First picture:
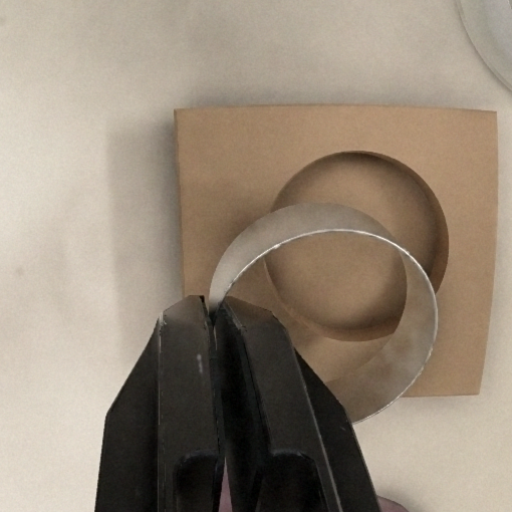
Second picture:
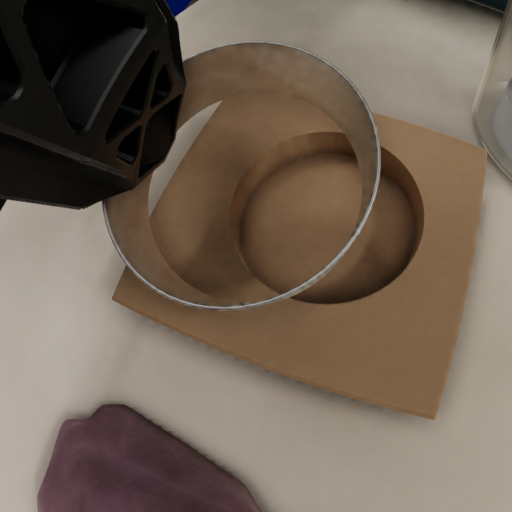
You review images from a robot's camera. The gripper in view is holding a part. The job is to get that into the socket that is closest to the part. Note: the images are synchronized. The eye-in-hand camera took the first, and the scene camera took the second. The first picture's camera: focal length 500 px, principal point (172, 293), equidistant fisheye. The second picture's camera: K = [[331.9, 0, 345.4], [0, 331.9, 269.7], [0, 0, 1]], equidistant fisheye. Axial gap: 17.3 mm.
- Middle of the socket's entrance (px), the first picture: (358, 248)
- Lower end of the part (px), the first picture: (312, 302)
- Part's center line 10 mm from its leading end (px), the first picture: (321, 324)
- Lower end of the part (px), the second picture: (248, 187)
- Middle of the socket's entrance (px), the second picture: (326, 206)
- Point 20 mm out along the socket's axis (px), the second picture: (326, 157)
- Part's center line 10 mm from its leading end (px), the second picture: (237, 170)
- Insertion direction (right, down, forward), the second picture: [-0.04, 0.31, 0.95]
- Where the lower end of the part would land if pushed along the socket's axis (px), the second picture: (263, 224)
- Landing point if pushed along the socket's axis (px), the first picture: (307, 286)
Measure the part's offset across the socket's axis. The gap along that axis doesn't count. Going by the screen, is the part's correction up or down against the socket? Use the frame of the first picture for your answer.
The correction is up on the screen.
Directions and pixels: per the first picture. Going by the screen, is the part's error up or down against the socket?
The error is down on the screen.
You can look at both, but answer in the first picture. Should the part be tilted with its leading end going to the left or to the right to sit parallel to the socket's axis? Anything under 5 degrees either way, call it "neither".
Right
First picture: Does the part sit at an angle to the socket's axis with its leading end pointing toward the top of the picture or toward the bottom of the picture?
Up
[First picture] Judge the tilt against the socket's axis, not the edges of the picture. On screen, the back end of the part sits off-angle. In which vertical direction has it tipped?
Down
